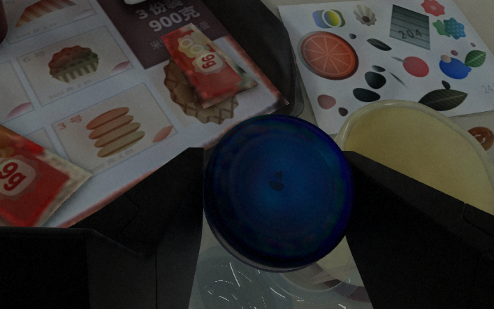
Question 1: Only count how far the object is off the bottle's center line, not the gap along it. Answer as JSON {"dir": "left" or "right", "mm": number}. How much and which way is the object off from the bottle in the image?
{"dir": "left", "mm": 19}
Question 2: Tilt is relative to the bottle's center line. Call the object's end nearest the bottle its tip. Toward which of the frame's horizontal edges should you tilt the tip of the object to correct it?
Toward the bottom edge
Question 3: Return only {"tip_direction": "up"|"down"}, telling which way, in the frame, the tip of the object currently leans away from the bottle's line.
{"tip_direction": "up"}
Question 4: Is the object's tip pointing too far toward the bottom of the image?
No
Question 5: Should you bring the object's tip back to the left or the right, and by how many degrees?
The left, 7°
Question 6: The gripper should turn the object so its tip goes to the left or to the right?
So the tip goes to the left.
